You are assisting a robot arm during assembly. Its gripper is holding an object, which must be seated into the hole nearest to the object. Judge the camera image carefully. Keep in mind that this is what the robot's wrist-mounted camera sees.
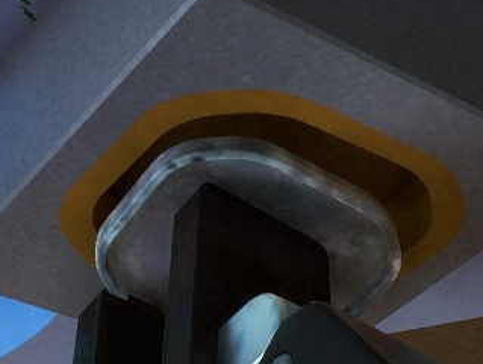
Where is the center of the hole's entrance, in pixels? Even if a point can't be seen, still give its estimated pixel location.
(265, 219)

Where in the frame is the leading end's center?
(248, 246)

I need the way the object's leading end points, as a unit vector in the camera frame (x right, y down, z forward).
[-0.08, -0.68, 0.73]

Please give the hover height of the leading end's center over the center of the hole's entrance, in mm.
4 mm

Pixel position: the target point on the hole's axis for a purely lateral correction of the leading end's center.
(267, 245)

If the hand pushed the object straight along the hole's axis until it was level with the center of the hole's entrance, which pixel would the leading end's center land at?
(247, 220)

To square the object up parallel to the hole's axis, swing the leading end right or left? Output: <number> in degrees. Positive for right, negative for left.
1

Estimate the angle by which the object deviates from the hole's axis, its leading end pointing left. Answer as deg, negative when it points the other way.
1

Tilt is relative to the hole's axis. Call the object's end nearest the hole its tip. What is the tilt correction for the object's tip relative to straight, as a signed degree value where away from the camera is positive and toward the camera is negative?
-12°
